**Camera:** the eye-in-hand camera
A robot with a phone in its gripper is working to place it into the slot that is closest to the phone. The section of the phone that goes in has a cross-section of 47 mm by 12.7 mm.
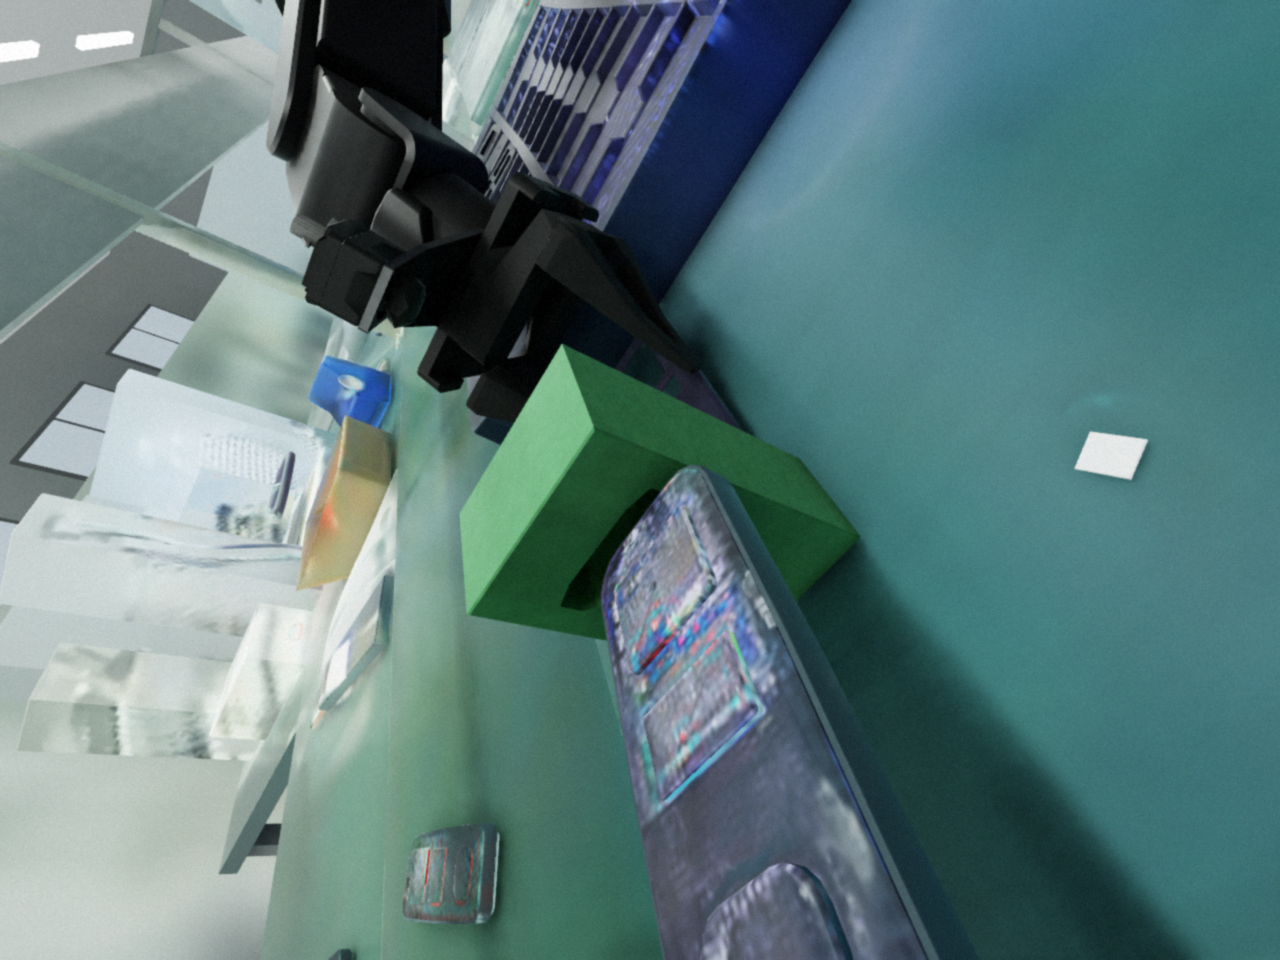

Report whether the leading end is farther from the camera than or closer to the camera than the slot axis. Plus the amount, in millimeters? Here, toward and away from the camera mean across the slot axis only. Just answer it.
Closer, 16 mm

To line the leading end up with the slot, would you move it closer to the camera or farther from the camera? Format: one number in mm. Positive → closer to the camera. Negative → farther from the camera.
-16

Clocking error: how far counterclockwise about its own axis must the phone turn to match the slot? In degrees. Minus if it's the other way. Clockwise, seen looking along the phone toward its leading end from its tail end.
-1

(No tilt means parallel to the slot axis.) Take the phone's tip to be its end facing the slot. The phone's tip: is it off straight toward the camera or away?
Away, by 5°.

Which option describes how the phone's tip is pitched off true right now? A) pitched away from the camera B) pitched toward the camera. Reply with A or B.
A

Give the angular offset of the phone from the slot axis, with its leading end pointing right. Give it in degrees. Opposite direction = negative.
4

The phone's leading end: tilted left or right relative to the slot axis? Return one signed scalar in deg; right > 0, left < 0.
4
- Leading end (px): (654, 520)
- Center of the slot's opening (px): (616, 554)
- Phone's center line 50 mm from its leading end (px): (708, 685)
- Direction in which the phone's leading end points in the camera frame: [-0.18, -0.58, 0.79]
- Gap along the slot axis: 8 mm
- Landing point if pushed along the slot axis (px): (646, 501)
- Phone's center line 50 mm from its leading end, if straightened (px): (727, 690)
